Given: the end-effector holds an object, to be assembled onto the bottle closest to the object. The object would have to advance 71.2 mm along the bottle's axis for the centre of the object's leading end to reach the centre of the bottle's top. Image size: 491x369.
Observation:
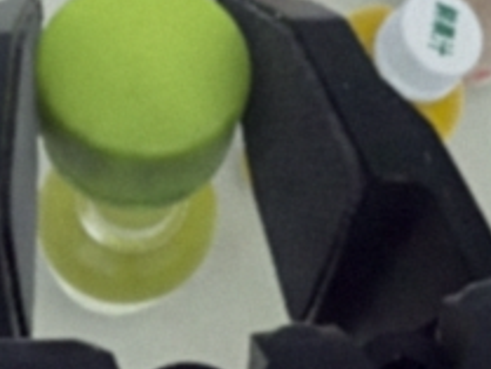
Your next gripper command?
Tilt the object's tail end 11° toward the bottom of the picture, pivoting on its leading end. Shift the object 4 mm to the right and 6 mm toward the top of the picture. Then slide it straight on.
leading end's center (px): [136, 122]
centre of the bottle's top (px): [135, 184]
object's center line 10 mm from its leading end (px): [140, 88]
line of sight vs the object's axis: 28°
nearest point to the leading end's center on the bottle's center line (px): [162, 85]
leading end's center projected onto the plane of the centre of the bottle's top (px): [119, 206]
